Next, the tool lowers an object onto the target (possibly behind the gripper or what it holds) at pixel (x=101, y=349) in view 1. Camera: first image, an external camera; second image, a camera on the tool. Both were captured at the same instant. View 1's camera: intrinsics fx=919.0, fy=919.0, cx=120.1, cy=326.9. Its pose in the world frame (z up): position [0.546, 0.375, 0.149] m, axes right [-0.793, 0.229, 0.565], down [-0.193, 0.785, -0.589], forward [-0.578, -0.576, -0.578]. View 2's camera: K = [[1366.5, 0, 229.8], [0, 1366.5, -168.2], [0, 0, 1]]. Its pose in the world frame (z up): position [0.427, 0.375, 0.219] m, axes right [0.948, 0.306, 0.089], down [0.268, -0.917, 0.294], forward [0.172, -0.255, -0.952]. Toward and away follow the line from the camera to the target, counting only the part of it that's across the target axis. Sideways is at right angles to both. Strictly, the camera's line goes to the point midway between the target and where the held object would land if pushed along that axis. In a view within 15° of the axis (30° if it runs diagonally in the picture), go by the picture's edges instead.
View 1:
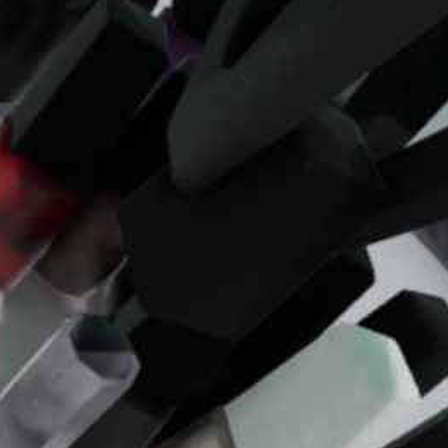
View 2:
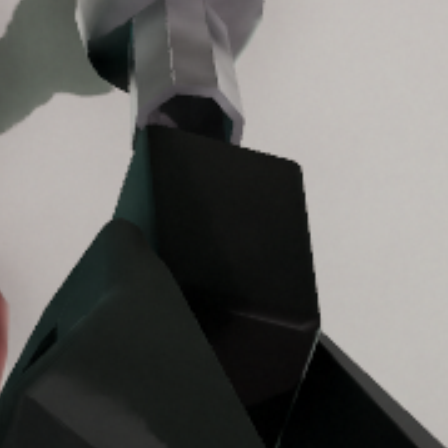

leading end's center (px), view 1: [177, 273]
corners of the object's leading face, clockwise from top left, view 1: [114, 203], [209, 240], [240, 343], [139, 312]
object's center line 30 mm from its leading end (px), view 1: [330, 142]
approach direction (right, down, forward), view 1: [-0.56, 0.59, 0.58]
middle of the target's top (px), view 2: [188, 134]
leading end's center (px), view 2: [199, 217]
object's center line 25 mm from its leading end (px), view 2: [213, 342]
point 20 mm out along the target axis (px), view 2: [198, 221]
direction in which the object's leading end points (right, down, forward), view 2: [-0.07, -0.22, 0.97]
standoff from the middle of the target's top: 20.0 mm
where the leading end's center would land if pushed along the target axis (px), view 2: [189, 130]
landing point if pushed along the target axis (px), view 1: [102, 352]

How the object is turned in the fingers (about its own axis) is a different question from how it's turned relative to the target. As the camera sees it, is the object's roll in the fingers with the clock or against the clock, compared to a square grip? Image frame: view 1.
against the clock

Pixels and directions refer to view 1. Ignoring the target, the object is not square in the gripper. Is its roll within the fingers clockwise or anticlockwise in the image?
Anticlockwise

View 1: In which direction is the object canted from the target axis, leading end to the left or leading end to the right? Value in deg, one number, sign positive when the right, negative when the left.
-4.5

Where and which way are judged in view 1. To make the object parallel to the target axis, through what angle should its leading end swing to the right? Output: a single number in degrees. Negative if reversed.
4.5

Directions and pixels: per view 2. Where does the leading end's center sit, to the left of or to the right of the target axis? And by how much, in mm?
right, 0.2 mm
